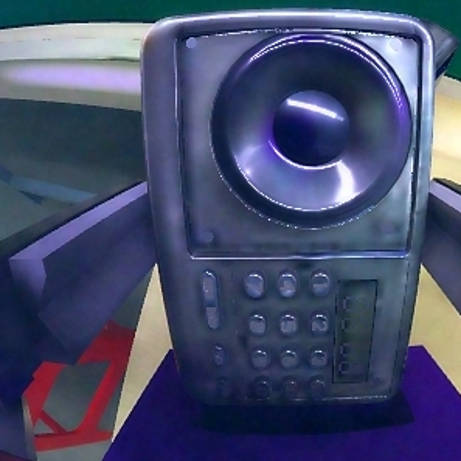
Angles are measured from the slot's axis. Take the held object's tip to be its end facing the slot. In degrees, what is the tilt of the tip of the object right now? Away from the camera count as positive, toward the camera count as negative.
+10°

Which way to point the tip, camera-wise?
Toward the camera.

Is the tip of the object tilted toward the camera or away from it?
away

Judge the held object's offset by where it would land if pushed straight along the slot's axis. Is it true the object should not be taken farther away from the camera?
Yes

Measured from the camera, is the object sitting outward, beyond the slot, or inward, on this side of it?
Outward

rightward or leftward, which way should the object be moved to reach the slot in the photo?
rightward
